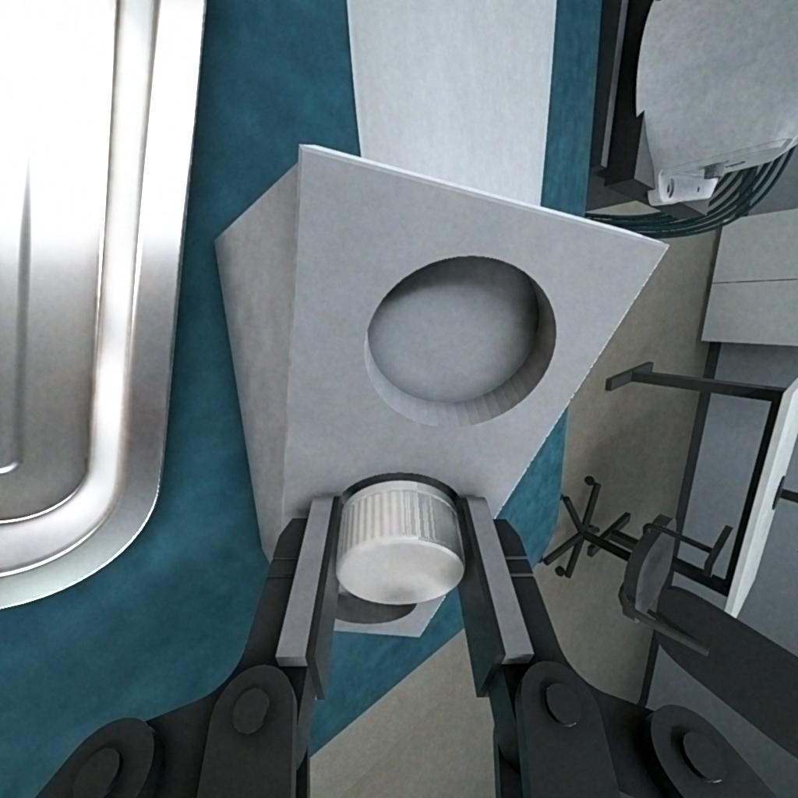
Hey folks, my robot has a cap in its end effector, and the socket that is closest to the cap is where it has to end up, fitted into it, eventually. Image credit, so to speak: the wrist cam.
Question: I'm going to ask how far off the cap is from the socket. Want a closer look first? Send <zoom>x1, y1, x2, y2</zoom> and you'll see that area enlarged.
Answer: <zoom>270, 380, 520, 630</zoom>
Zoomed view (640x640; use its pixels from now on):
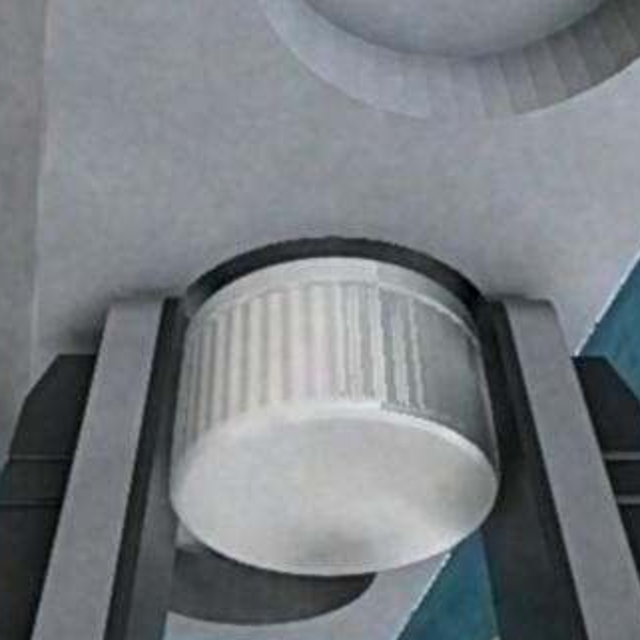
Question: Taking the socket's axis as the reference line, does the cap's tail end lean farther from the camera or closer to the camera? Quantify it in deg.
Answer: Farther, 0.2 degrees
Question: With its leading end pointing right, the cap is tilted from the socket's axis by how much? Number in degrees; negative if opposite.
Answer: -0.5
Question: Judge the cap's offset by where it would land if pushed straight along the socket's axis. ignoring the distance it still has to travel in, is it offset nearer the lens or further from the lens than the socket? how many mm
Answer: nearer the lens, 3 mm
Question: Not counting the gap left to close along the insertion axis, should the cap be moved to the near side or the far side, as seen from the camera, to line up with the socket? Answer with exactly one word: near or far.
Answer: far
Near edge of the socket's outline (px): (329, 236)
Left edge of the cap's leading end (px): (183, 358)
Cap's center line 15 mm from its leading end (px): (334, 490)
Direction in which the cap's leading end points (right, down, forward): [-0.02, -0.59, 0.81]
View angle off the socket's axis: 54.8 degrees
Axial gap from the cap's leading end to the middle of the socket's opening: 3 mm
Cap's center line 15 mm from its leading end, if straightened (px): (333, 489)
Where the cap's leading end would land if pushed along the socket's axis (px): (330, 333)
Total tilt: 0.5 degrees
